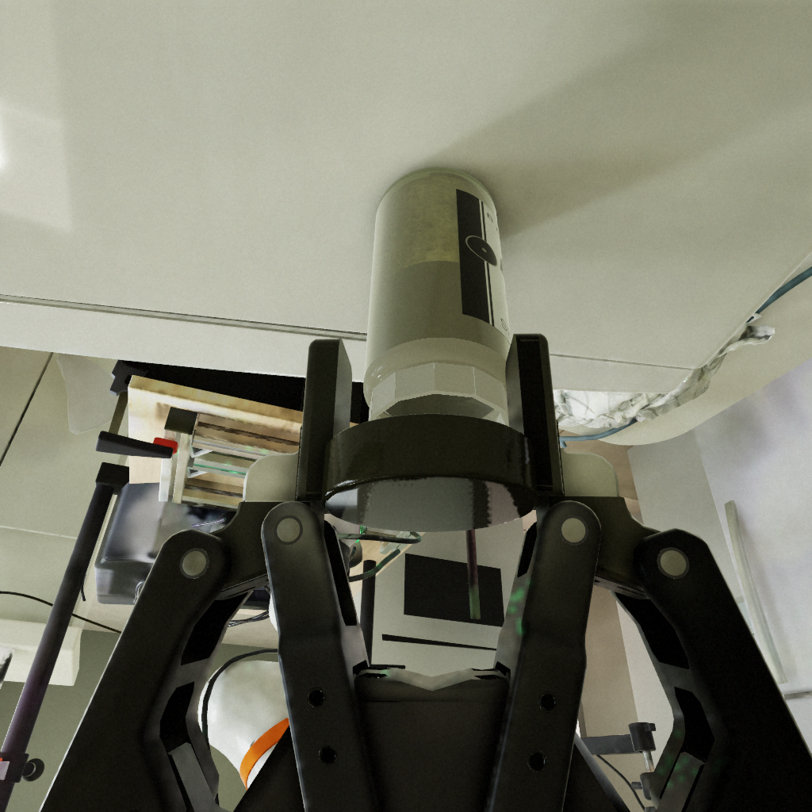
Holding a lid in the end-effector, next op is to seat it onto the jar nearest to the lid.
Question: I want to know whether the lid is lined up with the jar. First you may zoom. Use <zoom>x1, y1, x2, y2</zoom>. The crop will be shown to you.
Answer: <zoom>190, 180, 620, 610</zoom>
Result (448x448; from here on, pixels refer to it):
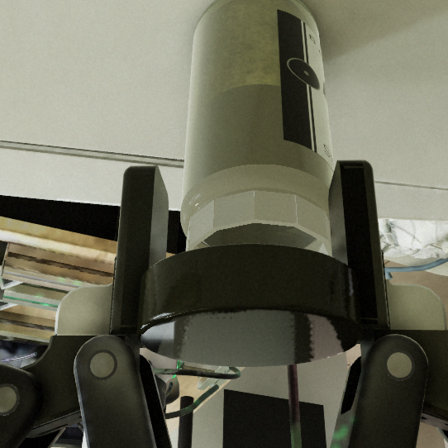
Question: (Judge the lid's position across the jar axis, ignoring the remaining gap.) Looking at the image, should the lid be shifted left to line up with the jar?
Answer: No
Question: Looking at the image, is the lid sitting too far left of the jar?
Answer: Yes
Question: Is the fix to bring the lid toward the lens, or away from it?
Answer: Away from the lens, 22 mm.
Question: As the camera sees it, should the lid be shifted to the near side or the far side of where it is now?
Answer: the far side
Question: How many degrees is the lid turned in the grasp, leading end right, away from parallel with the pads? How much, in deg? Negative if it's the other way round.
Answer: -0.4
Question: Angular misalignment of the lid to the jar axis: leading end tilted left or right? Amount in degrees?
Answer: 0.4° left
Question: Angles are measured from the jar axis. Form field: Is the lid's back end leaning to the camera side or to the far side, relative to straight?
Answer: The back end leans 8.8° to the far side.
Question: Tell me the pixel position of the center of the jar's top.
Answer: (259, 263)
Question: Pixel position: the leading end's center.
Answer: (248, 287)
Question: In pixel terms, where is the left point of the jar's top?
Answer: (184, 264)
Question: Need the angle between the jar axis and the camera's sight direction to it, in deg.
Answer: 58.6
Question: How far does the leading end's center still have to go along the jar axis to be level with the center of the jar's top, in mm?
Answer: 19 mm
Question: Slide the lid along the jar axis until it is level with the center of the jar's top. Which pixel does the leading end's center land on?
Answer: (248, 213)
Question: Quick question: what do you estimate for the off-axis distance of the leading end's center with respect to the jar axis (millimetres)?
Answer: 22
